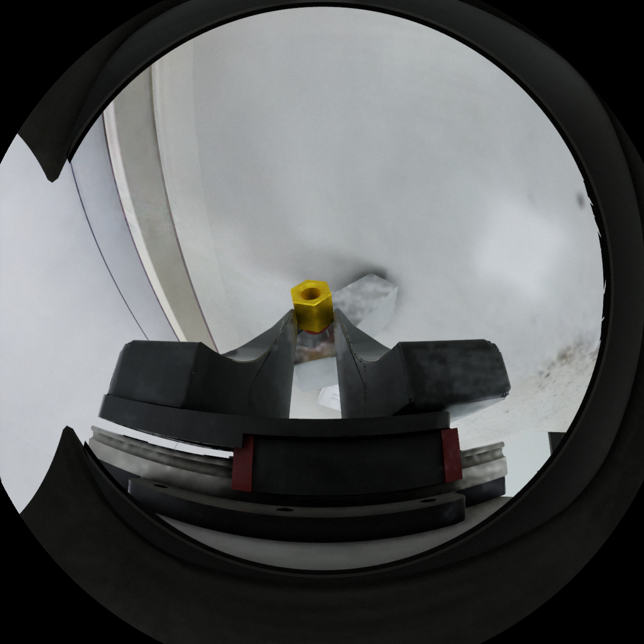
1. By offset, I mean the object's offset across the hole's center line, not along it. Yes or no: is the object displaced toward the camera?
No
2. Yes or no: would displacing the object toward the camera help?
Yes
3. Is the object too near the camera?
No
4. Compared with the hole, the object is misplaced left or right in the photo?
Right
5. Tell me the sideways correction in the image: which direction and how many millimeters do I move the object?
Left, 5 mm
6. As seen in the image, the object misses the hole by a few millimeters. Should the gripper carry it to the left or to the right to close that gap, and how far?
To the left, 5 mm
